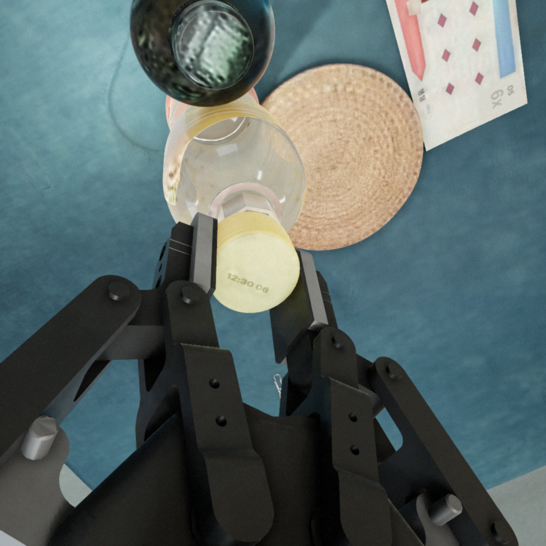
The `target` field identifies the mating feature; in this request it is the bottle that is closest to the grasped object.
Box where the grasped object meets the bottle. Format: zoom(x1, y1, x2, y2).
zoom(150, 140, 340, 330)
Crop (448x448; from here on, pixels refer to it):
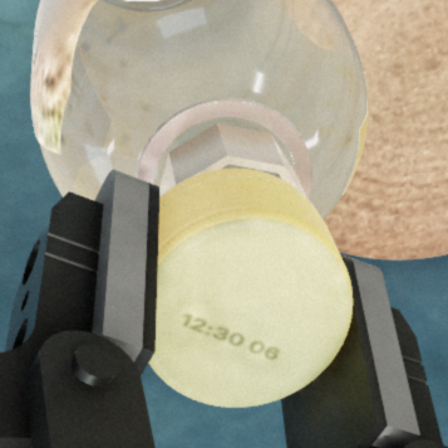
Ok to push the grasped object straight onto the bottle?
No. Swing the grasped object's rear end 2° away from the viewer, pivoting on its leading end. Shift the grasped object 3.0 mm to the right and 6.3 mm away from the viewer. Then slide it straight on.
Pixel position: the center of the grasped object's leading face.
[229, 263]
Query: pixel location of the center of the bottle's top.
[237, 224]
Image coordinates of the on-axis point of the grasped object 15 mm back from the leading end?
[245, 311]
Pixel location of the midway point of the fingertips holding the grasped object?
[222, 290]
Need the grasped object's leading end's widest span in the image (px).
204 px
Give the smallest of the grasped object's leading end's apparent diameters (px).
182 px
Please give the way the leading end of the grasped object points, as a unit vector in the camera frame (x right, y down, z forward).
[-0.19, -0.47, 0.86]
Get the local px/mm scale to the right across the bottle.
6.0
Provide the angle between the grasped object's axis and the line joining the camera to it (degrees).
27°
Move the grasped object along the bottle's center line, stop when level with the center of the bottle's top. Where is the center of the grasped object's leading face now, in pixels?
[210, 197]
